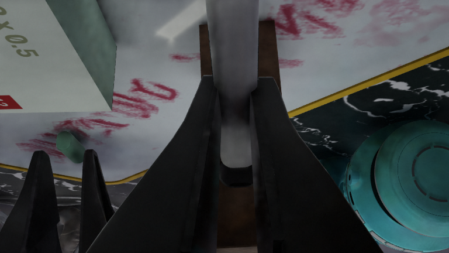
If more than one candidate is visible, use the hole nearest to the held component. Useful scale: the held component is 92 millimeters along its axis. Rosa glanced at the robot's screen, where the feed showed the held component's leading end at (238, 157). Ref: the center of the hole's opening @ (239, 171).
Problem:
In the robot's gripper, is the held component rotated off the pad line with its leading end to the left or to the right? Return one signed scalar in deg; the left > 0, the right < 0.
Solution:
0
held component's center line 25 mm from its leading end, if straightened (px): (237, 134)
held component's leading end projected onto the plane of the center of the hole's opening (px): (238, 158)
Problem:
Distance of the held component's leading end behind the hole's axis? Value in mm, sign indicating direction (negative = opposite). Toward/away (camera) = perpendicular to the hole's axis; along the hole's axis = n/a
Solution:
5
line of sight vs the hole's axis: 16 deg
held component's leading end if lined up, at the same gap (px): (239, 170)
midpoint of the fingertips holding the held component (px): (236, 110)
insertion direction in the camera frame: [0.04, 0.36, 0.93]
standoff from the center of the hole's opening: 1 mm
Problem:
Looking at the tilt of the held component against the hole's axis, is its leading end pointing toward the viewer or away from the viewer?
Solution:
toward
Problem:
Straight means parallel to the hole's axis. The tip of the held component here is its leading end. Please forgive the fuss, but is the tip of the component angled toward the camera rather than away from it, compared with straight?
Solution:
Yes
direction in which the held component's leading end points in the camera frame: [0.04, 0.54, 0.84]
